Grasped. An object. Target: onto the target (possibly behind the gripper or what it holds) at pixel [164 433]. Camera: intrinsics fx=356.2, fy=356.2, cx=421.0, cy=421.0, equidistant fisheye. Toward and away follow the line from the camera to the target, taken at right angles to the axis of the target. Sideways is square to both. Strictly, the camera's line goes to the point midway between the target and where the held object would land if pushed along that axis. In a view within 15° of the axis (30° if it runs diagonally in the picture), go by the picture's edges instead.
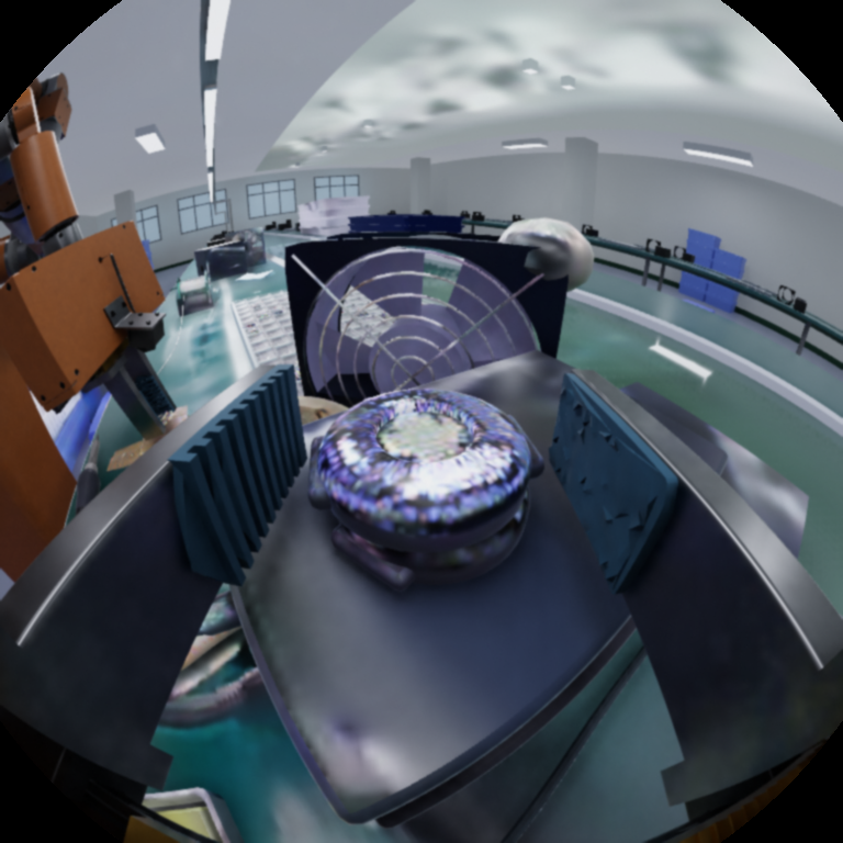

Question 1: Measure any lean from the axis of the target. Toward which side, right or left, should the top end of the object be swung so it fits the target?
right

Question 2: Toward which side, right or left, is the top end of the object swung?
left

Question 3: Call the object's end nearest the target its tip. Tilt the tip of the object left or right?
Left
